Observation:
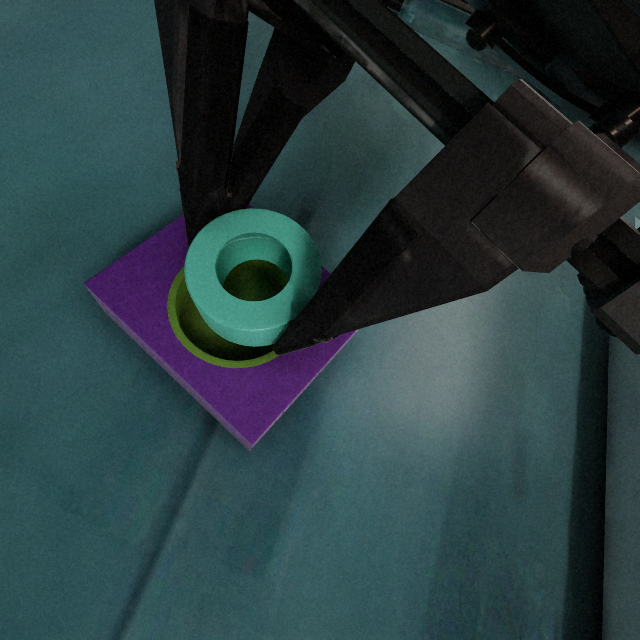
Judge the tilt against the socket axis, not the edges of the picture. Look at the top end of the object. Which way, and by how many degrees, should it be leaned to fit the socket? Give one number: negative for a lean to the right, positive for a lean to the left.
-5°
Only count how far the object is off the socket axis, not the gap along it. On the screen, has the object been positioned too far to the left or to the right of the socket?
It has been positioned too far to the right.
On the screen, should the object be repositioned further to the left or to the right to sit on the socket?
It should be repositioned further to the left.
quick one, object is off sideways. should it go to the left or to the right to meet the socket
to the left
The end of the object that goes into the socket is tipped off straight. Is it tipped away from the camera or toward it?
away
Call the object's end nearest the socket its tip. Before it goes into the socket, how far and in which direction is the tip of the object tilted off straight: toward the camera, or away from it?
4° away from the camera
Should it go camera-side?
Yes.
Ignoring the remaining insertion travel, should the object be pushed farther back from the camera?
No.
